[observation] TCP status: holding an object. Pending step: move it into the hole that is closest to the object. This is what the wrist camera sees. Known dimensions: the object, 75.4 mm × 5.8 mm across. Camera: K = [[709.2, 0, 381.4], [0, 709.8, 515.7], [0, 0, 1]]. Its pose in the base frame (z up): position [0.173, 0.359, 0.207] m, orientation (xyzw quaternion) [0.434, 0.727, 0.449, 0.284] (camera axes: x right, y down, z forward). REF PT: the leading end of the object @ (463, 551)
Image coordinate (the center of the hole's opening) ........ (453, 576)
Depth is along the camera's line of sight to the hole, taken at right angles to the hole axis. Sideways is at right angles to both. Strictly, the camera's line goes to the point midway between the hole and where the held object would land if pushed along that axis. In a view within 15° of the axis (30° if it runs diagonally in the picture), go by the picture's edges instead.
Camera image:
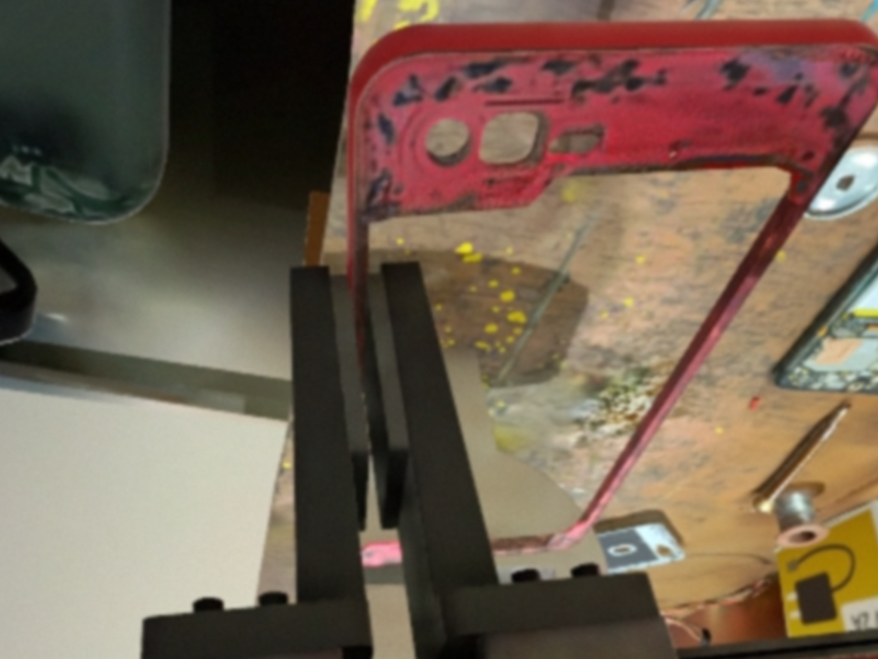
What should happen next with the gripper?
Tilt the object's rear end 2° towards the camera, pivoting on its leading end. Twist it 8° clockwise, as seen from its rear end. Move the object 8 mm away from the camera. Then slide it straight in.
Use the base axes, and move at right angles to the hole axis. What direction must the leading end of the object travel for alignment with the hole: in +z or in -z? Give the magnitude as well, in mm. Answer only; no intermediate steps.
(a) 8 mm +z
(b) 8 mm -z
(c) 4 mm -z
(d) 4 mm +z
b
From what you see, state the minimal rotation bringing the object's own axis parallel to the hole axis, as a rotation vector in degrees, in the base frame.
[-1, 2, 1]
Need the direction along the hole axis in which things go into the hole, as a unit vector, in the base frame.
[0.90, 0.43, 0.00]
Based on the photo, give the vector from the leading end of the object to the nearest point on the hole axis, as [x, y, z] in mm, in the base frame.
[-1.1, 2.3, -7.8]
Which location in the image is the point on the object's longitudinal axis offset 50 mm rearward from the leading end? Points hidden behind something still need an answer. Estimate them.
(491, 469)
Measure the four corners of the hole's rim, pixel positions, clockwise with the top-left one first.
(350, 561), (555, 568), (557, 590), (349, 583)
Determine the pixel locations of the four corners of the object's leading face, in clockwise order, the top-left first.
(358, 552), (561, 535), (565, 551), (360, 569)
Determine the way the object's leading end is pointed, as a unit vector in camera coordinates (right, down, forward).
[-0.05, 0.47, 0.88]
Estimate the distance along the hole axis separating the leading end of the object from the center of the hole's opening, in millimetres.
42 mm
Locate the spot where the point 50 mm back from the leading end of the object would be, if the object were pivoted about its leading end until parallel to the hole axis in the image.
(490, 476)
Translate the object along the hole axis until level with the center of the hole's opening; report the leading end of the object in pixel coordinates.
(447, 595)
